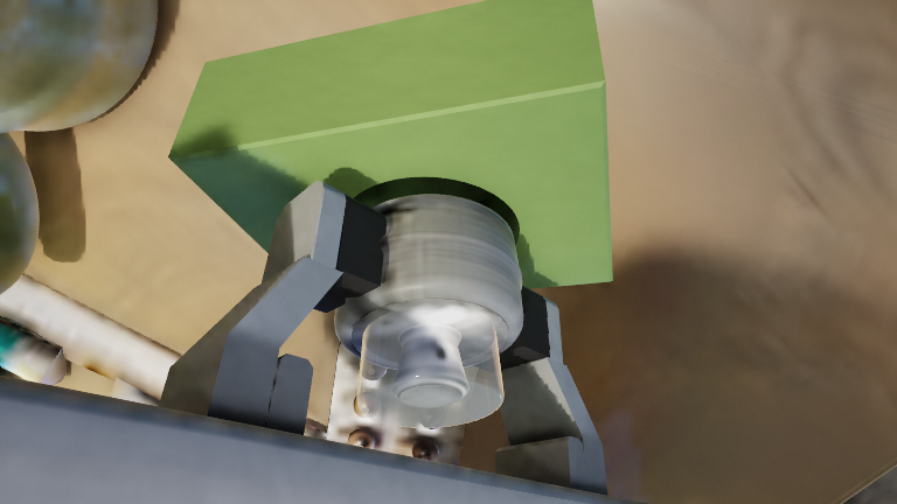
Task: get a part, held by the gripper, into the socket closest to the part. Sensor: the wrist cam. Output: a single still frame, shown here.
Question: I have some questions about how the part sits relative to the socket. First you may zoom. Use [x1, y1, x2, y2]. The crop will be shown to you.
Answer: [280, 50, 660, 430]
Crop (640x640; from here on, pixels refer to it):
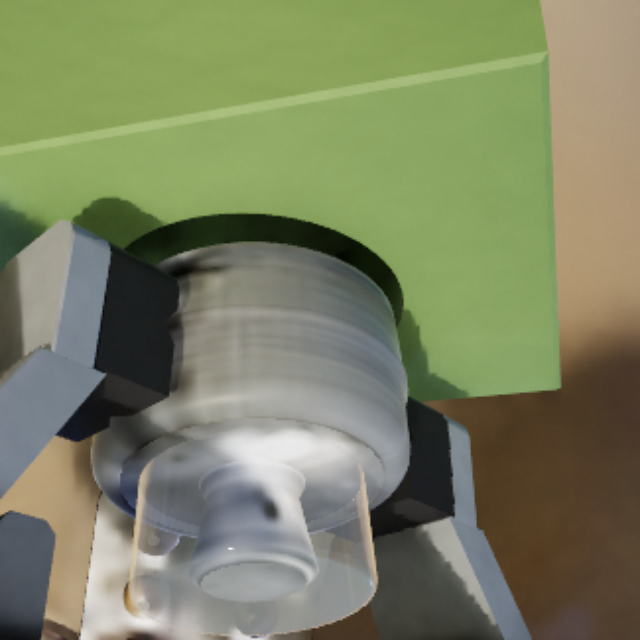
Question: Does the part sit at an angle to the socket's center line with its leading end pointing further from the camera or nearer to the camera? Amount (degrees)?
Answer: further, 4.2 degrees
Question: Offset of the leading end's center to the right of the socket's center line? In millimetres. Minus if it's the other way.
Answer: 0
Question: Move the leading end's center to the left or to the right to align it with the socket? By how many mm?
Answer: 0 mm
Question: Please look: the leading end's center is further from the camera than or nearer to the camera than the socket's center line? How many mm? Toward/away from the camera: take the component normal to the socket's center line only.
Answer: nearer, 1 mm
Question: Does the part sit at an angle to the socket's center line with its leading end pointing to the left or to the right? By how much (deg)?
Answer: left, 4.2 degrees
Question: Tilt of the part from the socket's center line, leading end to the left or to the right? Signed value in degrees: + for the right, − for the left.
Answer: -4.2
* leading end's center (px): (249, 333)
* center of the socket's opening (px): (253, 307)
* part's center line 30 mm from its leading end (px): (255, 537)
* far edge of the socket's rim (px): (249, 379)
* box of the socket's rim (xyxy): [104, 213, 402, 379]
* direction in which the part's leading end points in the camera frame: [-0.04, -0.82, 0.58]
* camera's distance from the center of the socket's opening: 13.1 cm
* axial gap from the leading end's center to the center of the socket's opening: 5 mm
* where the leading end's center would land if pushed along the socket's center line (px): (251, 305)
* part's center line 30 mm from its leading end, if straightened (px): (236, 543)
